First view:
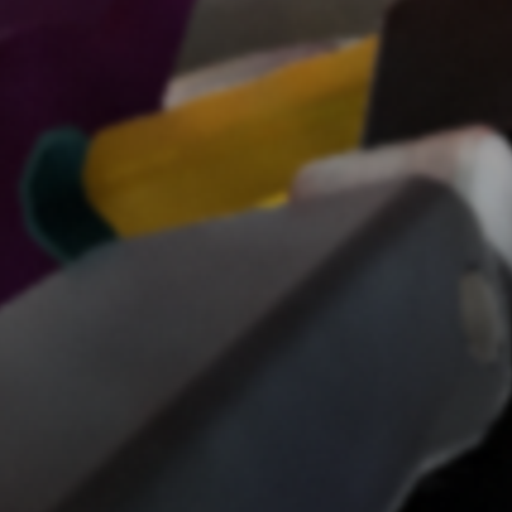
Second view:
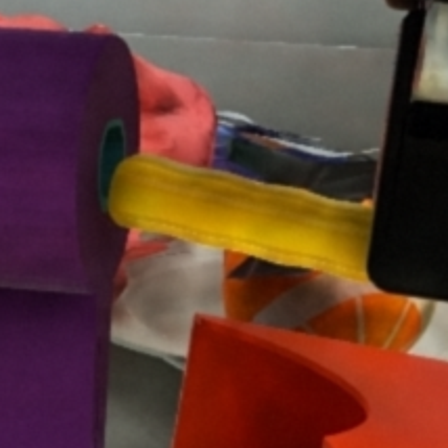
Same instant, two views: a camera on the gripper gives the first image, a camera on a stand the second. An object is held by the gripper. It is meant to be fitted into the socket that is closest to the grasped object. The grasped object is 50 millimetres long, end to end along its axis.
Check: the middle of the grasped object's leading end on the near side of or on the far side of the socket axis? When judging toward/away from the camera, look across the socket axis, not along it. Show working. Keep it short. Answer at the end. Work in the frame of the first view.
The first view: leading end at [109, 190], socket at [77, 201]
The second view: leading end at [117, 184], socket at [112, 164]
Let g be the gap along the axis, d the offset away from the first view's camera, and s the offset downward in the first view
s ≈ -0.4 mm
In the first view it looks 3.5 mm out along the axis: 0.73 g + 0.69 d = 3.5
In the second view it looks 1.0 mm out along the axis: 0.97 g - 0.14 d - 0.18 s = 1.0
Solving: g = 1.5 mm, d = 3.5 mm
Final answer: far side
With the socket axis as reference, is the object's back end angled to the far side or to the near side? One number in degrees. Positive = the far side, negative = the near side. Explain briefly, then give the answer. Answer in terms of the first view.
If it were straight, the object would be seen about 48° from end-on
It's seen about 56° from end-on
Its back end leans 56 - 48 = 8° to the far side, so its leading end points to the near side
Final answer: 8
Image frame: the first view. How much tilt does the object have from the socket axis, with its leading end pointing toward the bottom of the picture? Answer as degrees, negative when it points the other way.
4
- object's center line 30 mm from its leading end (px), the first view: [348, 110]
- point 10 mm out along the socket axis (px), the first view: [147, 184]
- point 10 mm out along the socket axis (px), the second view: [177, 169]
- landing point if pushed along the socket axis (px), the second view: [108, 184]
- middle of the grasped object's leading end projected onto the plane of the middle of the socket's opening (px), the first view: [99, 193]
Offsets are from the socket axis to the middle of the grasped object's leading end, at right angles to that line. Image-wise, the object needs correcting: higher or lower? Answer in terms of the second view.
Higher
